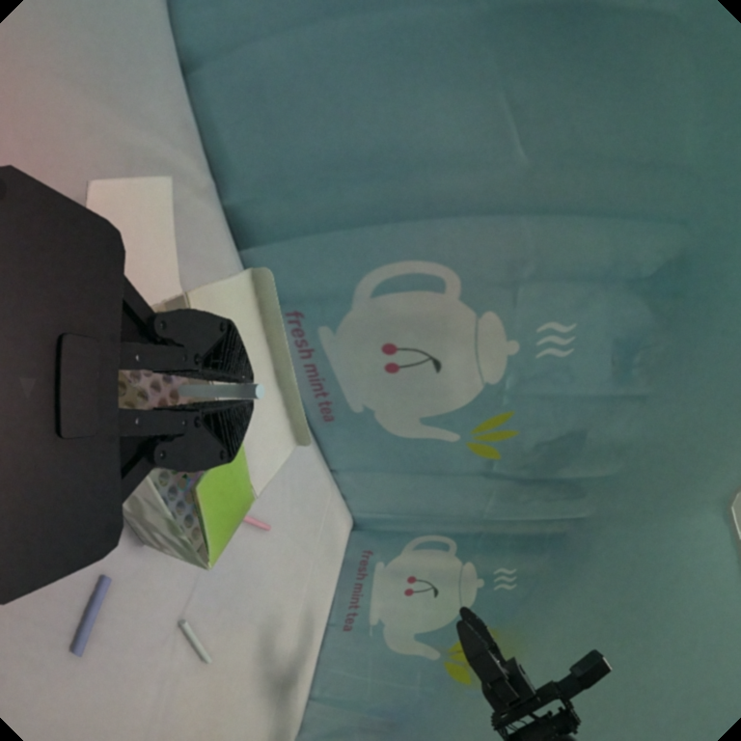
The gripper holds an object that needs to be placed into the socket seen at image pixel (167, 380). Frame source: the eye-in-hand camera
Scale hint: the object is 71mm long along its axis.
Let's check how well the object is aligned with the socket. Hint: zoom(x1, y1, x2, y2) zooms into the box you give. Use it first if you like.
zoom(130, 340, 230, 440)
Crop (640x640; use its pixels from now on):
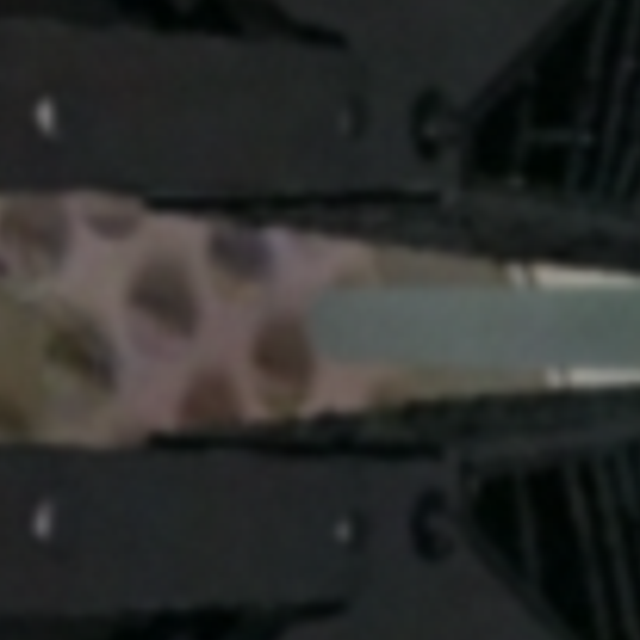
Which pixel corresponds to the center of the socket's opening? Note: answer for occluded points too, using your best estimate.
[237, 263]
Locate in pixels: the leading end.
[332, 324]
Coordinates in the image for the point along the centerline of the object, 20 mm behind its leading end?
[453, 326]
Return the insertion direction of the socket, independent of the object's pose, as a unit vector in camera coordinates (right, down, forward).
[-0.97, 0.02, 0.26]
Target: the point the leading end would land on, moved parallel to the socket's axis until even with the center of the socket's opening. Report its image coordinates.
[317, 324]
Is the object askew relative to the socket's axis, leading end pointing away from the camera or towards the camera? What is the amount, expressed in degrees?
5 degrees away
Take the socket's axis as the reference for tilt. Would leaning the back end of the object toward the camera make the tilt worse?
Yes
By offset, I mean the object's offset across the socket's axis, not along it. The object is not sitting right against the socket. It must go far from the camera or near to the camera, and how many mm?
Near to the camera, by 12.0 mm.
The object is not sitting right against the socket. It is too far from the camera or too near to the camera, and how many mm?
Too far from the camera, by 12.0 mm.
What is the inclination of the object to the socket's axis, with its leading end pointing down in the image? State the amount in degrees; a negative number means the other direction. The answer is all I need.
0
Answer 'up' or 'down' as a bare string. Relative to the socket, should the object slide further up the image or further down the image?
up
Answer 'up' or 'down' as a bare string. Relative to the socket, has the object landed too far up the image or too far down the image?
down
